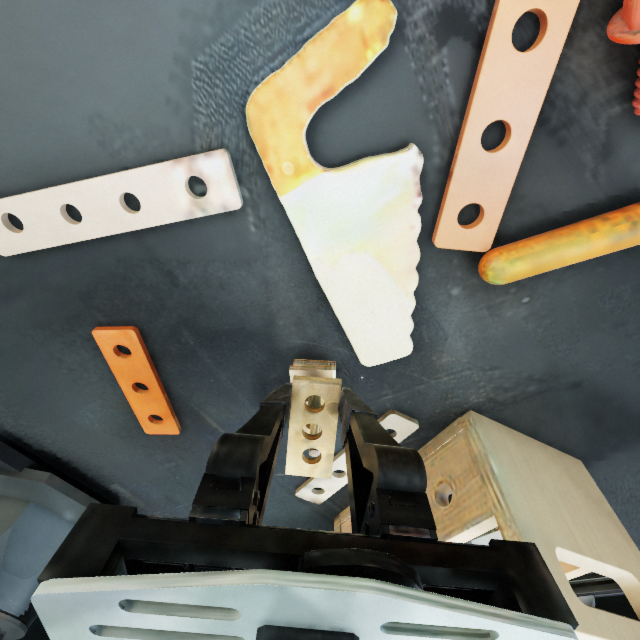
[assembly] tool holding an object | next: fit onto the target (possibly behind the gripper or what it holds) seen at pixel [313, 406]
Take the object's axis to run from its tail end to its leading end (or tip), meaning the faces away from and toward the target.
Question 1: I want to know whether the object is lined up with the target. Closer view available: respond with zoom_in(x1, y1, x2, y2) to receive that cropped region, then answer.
zoom_in(230, 280, 430, 480)
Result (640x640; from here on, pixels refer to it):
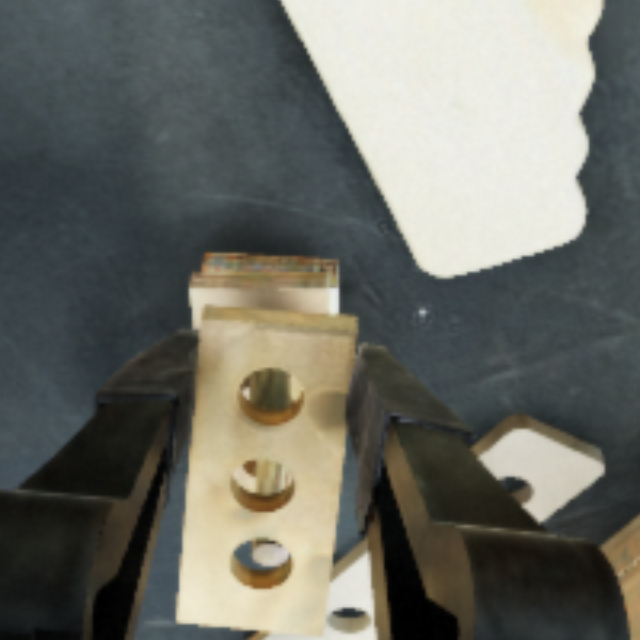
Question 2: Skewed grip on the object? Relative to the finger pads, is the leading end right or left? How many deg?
Unclear from this view: somewhere between 12° left and 16° right. A closer look or another angle would help.
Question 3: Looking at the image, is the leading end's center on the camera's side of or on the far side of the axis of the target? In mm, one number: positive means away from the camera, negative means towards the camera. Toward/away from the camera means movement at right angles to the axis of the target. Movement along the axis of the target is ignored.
-14.1
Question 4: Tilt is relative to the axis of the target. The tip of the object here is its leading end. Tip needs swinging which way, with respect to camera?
Toward the camera.
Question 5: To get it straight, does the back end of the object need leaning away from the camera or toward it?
Away from the camera
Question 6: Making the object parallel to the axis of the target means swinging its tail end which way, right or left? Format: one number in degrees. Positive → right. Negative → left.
0
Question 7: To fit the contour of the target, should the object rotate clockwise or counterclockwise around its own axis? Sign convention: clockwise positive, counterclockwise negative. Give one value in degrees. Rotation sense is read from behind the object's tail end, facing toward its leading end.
-6
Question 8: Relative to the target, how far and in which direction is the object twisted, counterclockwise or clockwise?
It's twisted 6° clockwise.
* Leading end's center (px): [262, 469]
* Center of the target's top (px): [266, 403]
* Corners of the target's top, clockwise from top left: [187, 288], [329, 288], [334, 501], [213, 500]
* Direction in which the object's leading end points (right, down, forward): [0.02, -0.34, 0.94]
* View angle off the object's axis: 38°
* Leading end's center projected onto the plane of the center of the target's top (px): [270, 360]
